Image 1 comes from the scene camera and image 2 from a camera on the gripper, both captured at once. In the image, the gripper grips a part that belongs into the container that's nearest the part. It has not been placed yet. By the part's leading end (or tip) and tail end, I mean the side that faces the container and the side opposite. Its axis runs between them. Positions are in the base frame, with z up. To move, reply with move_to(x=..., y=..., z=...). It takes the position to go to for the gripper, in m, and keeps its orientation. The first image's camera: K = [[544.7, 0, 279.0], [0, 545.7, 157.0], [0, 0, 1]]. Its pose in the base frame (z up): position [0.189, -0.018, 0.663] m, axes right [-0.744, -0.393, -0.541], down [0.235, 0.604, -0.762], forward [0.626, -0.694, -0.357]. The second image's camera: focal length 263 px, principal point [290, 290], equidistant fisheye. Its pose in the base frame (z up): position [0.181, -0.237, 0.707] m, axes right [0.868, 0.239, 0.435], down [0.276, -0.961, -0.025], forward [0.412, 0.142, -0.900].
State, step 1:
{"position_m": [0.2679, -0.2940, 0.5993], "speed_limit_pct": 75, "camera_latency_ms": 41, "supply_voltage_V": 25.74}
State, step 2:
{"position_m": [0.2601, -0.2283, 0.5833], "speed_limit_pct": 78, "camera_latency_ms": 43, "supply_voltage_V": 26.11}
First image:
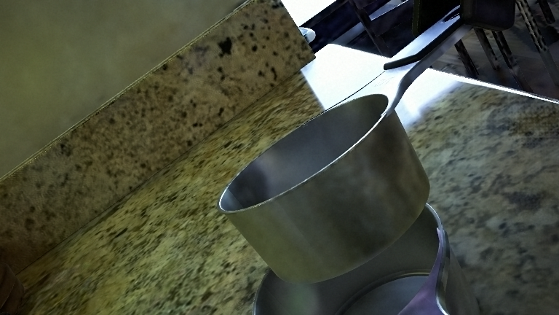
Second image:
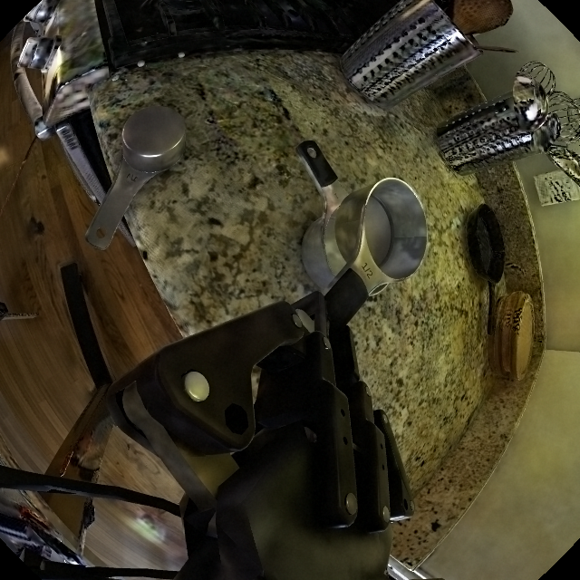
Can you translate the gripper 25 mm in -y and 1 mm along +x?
move_to(x=0.2611, y=-0.2533, z=0.5833)
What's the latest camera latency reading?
43 ms
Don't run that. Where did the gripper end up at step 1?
[0.2679, -0.2940, 0.5993]
